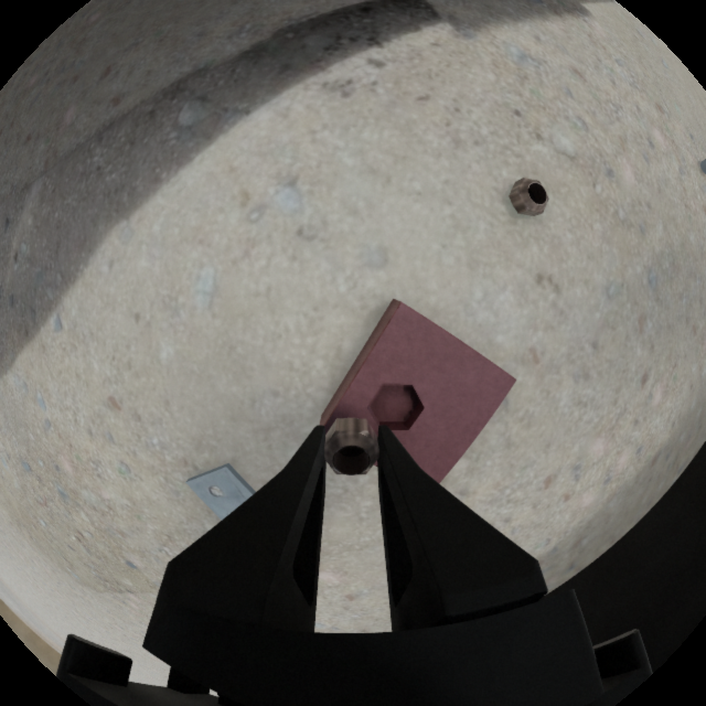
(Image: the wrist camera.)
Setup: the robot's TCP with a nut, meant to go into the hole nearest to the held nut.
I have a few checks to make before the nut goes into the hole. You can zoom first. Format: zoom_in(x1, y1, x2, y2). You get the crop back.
zoom_in(210, 320, 440, 550)
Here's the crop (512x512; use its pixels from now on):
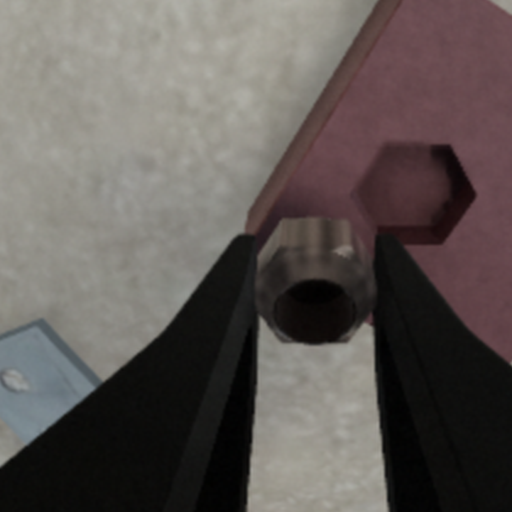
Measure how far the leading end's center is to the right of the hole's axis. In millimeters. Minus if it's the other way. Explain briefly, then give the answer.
Leading end at x=314, y=263, hole at x=414, y=195
Gap along the axis ≈ 23.8 mm
Pushed straight in, it lands at x=314, y=207
Its miss has a component of 100.1 px left
Scale that way ≈ 4.81 px/mm
Offset = 100.1 / 4.81 = 20.8 mm
Answer: -20.8
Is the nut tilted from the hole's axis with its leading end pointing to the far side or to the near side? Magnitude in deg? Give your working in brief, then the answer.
If it were straight, the nut would be seen about 29° from end-on
It's seen about 31° from end-on
Its tail end leans 31 - 29 = 2° to the far side, so its leading end points to the near side
Answer: near side, 2°
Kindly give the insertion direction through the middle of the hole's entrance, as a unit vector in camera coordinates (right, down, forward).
[0.00, -0.23, 0.97]
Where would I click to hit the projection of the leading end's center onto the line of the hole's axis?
x=432, y=249
